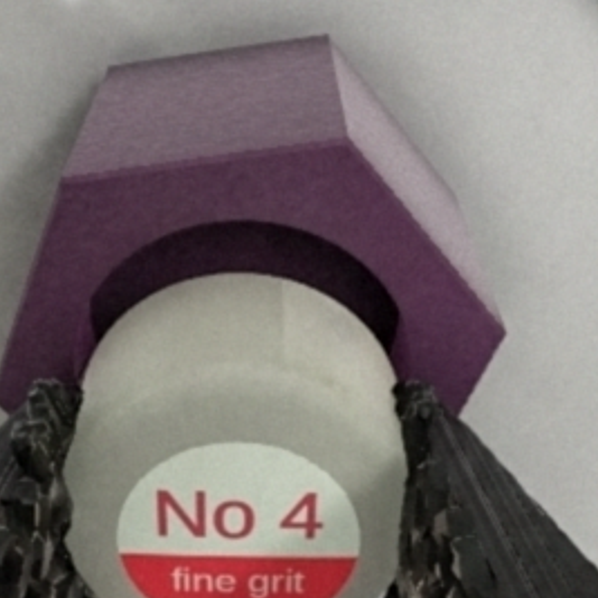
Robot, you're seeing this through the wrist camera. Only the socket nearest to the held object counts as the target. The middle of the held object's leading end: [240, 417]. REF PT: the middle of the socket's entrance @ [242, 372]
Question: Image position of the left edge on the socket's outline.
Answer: [74, 366]

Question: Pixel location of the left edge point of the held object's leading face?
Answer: [81, 411]

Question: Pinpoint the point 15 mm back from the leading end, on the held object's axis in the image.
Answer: [237, 510]

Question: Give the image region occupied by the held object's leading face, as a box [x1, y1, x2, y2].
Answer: [81, 272, 398, 543]

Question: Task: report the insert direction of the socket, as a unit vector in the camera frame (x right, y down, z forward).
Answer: [-0.02, -0.41, 0.91]

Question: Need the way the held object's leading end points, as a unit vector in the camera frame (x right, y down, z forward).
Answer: [-0.02, -0.34, 0.94]

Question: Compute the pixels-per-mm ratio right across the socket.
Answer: 10.5

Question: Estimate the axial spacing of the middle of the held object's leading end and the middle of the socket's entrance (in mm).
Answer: 2.6 mm

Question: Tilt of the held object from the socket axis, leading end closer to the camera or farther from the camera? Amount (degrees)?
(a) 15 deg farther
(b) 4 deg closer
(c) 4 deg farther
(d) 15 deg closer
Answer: c

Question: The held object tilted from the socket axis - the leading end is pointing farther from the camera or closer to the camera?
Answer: Farther

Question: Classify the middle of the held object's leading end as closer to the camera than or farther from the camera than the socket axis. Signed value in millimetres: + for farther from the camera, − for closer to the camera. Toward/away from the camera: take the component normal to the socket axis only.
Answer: 3.4

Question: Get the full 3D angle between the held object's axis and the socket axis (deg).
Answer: 4 deg
